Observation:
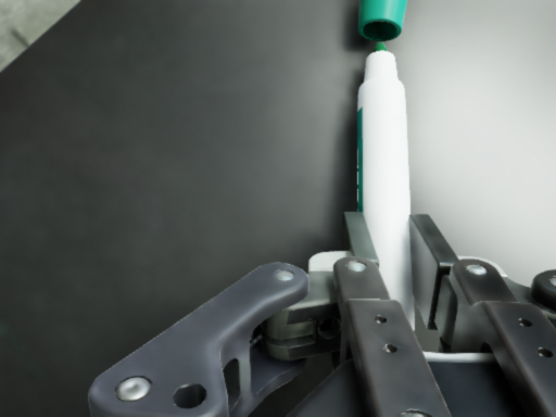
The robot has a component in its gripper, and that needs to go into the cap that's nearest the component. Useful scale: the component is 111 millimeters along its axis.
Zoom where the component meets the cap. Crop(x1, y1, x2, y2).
crop(290, 0, 470, 180)
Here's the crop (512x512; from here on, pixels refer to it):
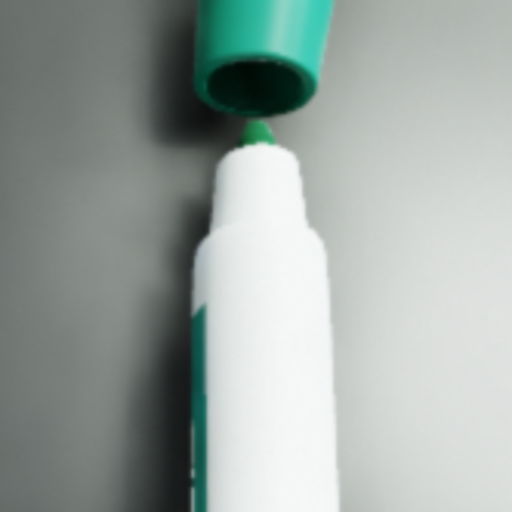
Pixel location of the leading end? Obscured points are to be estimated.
x=255, y=126
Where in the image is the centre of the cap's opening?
x=254, y=88
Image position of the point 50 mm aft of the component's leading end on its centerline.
x=263, y=449
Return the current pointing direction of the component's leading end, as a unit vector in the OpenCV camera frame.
[0.05, -0.94, 0.34]
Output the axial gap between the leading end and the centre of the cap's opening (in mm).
2.7 mm
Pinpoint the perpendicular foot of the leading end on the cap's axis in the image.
x=252, y=106
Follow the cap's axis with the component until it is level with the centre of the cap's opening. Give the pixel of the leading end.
x=258, y=108
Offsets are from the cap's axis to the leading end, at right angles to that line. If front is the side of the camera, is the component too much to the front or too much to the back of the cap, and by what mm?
Too much to the back, 5.1 mm.
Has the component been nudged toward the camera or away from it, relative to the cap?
Away from it
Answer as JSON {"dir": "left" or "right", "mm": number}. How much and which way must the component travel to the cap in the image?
{"dir": "left", "mm": 0.9}
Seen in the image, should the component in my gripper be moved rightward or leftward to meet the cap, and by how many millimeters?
Leftward, 0.9 mm
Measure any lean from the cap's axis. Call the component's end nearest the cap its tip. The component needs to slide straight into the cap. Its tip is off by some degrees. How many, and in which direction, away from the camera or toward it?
8.8 degrees, away from the camera.
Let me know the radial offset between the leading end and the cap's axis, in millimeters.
5.2 mm
